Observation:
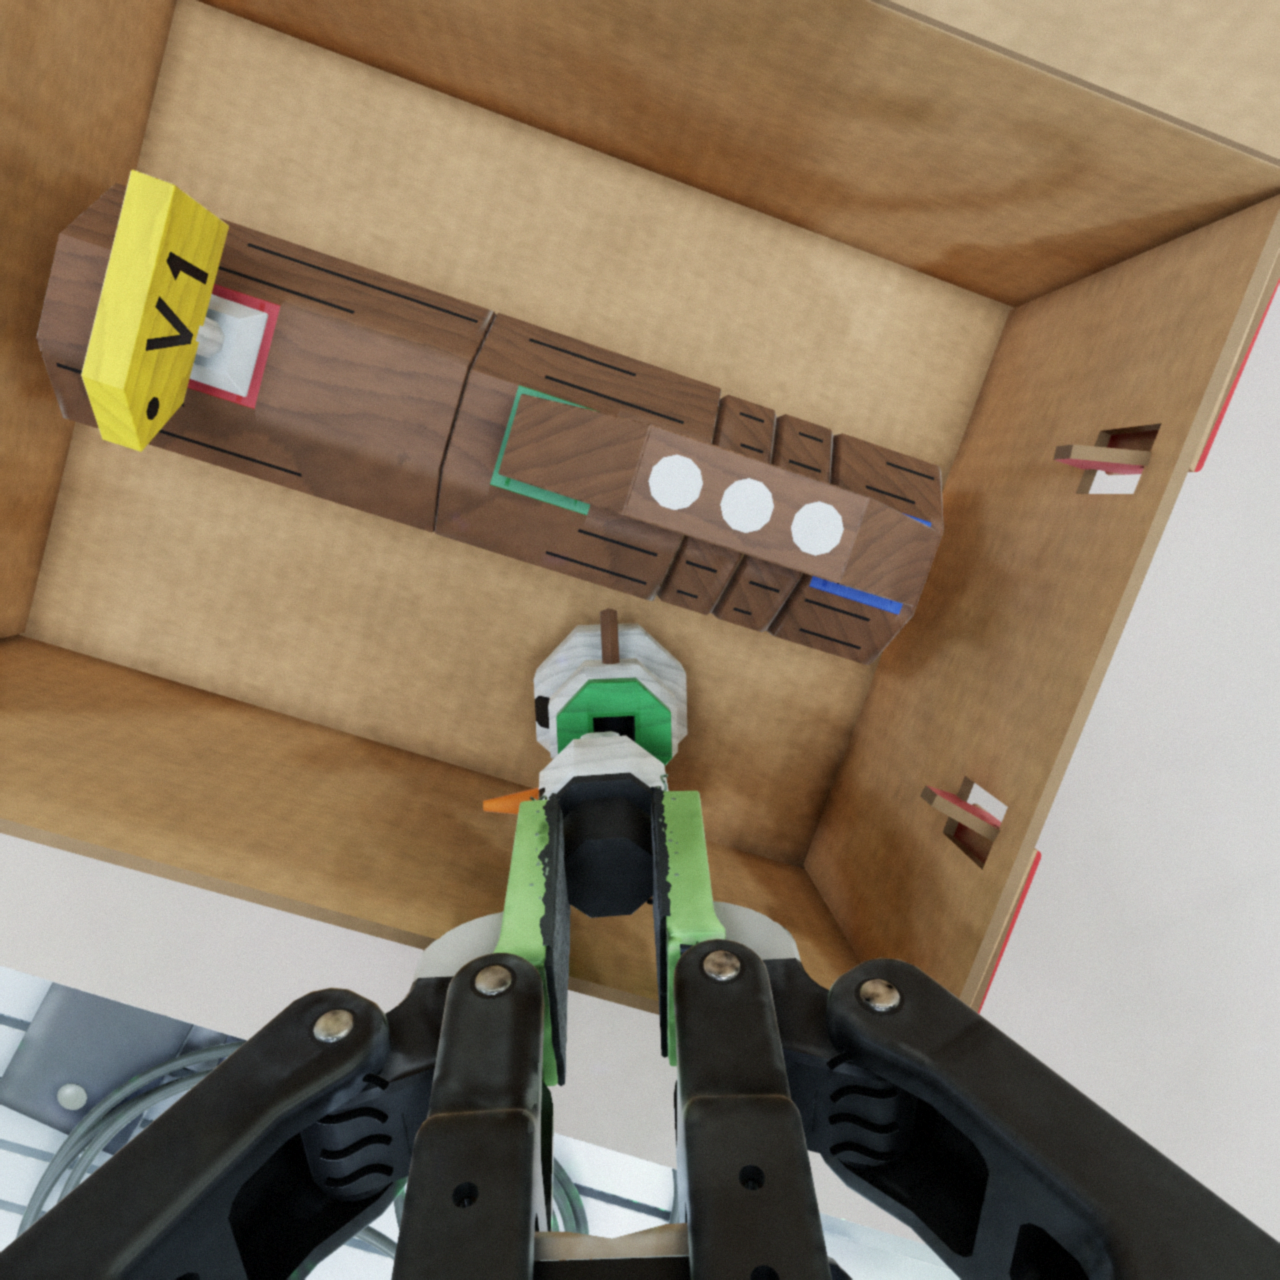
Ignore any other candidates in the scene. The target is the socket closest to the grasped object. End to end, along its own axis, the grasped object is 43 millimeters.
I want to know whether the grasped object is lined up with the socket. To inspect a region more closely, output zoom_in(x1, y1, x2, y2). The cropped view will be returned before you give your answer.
zoom_in(500, 680, 670, 850)
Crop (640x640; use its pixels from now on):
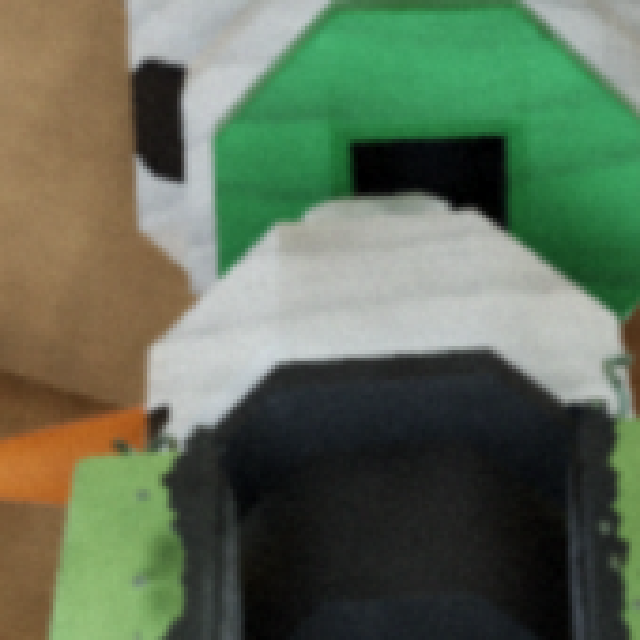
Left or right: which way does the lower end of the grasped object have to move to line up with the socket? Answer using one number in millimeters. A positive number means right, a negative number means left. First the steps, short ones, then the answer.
Leading end at (378, 236), socket at (431, 219)
Gap along the axis ≈ 5.4 mm
Pushed straight in, it lands at (377, 212)
Its miss has a component of 53.4 px left
Scale that way ≈ 17.29 px/mm
Offset = 53.4 / 17.29 = 3.1 mm
Answer: 3.1
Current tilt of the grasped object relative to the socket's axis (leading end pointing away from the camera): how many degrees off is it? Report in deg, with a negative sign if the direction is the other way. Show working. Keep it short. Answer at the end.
If it were straight, the grasped object would be seen about 15° from end-on
It's seen about 32° from end-on
Its rear end leans 32 - 15 = 17° away from the camera, so its leading end points toward the camera
Answer: -17
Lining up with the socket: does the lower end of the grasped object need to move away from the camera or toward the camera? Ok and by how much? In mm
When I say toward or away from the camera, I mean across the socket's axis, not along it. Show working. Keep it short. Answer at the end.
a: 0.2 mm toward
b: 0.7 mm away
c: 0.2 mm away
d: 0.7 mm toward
Leading end at (378, 236), socket at (431, 219)
Gap along the axis ≈ 5.4 mm
Pushed straight in, it lands at (377, 212)
Its miss has a component of 12.2 px toward the camera
Scale that way ≈ 16.77 px/mm
Offset = 12.2 / 16.77 = 0.7 mm
Answer: b
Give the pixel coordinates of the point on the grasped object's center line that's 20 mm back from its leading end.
(391, 447)
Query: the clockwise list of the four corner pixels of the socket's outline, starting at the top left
(339, 136), (517, 129), (523, 301), (346, 309)
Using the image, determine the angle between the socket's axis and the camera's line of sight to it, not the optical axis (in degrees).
15°
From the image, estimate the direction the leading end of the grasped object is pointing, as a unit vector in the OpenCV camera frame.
[-0.07, -0.44, 0.90]
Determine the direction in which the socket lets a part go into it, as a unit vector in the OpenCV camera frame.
[-0.06, -0.15, 0.99]
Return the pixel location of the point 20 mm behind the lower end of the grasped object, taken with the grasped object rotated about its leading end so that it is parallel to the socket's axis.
(384, 341)
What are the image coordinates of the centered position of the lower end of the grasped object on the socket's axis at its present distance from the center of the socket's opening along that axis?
(434, 244)
